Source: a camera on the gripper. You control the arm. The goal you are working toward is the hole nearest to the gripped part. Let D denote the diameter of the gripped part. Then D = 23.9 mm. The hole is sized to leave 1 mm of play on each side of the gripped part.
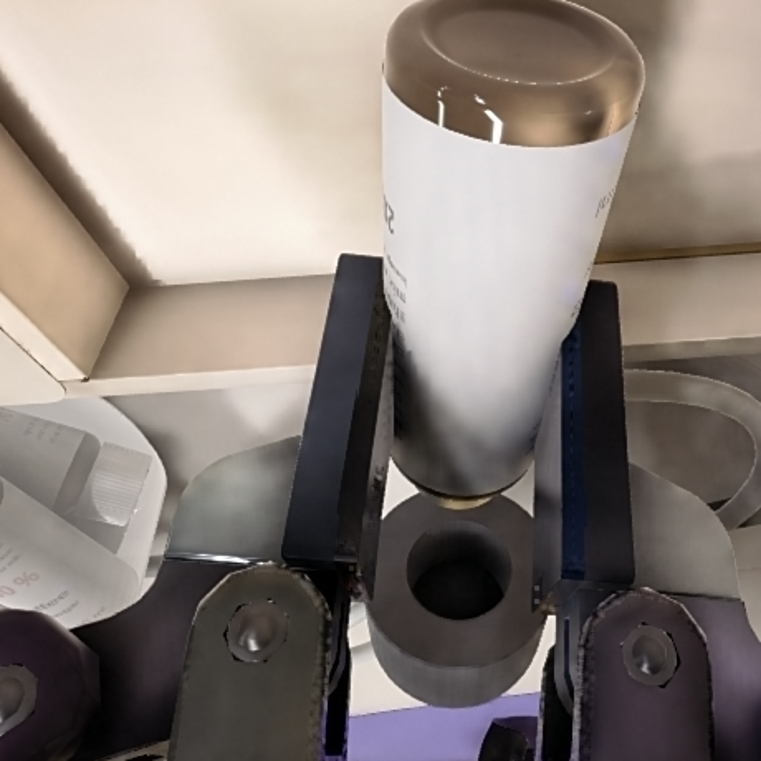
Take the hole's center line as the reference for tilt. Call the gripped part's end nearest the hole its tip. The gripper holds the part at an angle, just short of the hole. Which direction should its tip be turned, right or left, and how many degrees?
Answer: Right, 3 degrees

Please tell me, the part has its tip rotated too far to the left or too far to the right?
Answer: Too far to the left.

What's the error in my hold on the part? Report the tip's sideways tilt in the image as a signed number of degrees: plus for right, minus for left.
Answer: -3°

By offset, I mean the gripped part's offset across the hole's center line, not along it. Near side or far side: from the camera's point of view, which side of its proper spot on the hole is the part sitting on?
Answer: Near side

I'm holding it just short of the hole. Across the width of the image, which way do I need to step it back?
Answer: To the right.

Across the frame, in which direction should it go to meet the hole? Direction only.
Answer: right
